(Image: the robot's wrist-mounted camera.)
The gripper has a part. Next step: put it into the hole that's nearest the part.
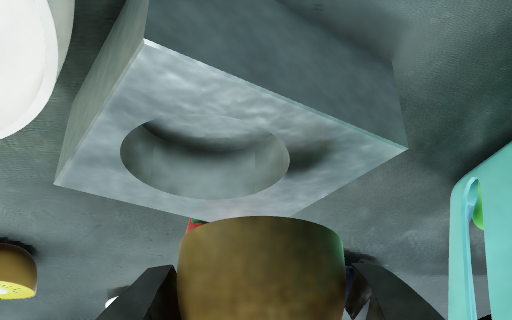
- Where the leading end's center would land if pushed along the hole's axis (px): x=258, y=165

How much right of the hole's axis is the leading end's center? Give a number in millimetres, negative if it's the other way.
+17

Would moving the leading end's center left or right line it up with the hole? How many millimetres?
17 mm left

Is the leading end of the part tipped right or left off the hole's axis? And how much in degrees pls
1° left
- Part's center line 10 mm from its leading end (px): x=260, y=281
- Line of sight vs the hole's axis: 60°
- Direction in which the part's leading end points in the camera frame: [-0.02, -0.86, 0.52]
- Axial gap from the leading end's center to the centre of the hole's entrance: 27 mm

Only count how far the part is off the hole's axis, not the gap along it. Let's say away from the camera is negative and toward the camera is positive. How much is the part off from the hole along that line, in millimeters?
-1 mm

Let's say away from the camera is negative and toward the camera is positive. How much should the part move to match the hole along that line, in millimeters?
+1 mm

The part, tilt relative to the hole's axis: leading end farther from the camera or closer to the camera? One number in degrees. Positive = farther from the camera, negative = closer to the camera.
+1

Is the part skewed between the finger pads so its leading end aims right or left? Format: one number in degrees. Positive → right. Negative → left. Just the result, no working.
0
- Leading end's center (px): x=259, y=246
